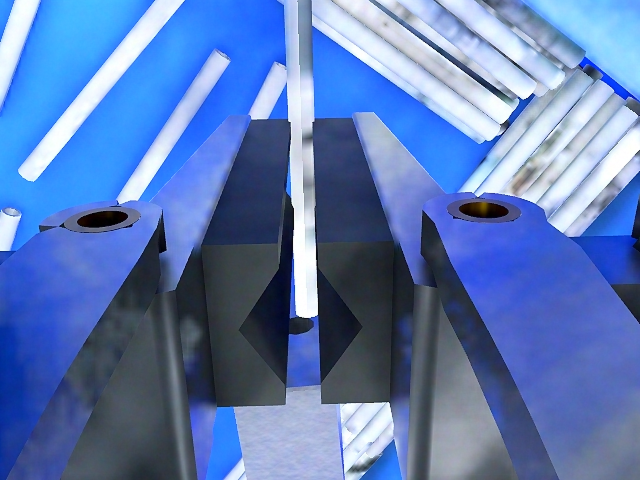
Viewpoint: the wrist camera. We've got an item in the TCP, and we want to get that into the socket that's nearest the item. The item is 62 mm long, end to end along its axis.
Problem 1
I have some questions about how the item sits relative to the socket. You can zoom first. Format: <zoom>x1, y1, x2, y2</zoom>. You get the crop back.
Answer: <zoom>210, 150, 440, 380</zoom>
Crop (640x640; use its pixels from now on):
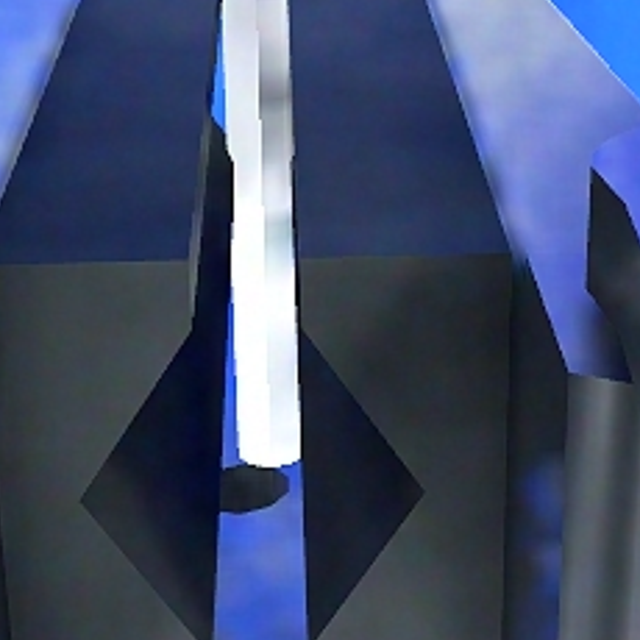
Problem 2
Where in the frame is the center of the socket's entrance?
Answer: (241, 488)
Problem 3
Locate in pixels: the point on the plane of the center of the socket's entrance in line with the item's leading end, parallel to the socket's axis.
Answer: (275, 487)
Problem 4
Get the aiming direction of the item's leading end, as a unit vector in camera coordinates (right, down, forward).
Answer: [0.02, 0.93, 0.37]
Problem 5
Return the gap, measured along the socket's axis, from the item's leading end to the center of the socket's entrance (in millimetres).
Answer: 3.2 mm
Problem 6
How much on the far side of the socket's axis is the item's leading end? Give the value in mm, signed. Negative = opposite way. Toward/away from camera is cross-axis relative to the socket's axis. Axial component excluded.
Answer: -0.5
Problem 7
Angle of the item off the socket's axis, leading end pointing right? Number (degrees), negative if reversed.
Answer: -4
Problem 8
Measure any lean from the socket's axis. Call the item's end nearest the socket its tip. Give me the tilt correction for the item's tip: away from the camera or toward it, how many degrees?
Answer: Away from the camera, 2°
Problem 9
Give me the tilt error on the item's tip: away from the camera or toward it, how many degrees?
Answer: Toward the camera, 2°
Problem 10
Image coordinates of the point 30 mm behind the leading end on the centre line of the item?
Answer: (257, 61)
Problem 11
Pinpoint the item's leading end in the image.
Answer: (271, 451)
